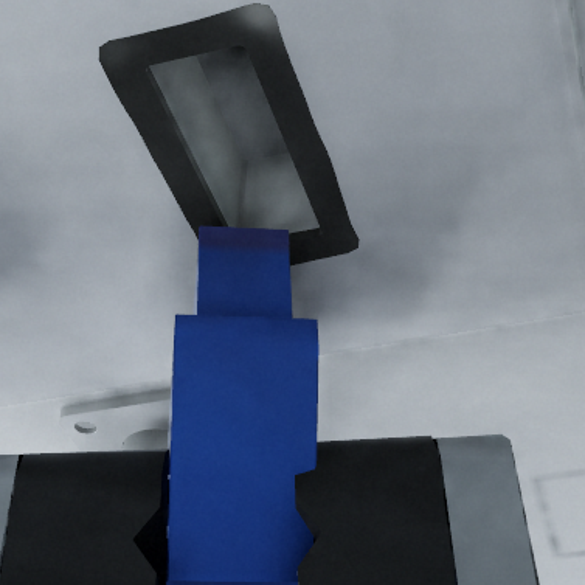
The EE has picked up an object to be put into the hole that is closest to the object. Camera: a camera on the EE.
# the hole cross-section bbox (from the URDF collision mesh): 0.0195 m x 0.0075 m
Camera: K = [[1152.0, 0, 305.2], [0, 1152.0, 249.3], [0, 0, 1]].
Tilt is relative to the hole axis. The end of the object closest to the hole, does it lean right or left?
It leans left.

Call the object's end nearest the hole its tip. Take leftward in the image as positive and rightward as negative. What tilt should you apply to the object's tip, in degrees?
-4.0°

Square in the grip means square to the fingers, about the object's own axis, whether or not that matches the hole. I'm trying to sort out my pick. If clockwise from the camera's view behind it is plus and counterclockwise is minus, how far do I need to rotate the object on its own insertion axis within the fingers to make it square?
-7.6°

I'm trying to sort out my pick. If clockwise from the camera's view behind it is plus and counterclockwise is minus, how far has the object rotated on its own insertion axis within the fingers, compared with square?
7.6°

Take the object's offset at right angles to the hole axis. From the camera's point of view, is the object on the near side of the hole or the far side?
The far side.

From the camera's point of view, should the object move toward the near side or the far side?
Toward the near side.

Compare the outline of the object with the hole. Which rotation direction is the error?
Clockwise
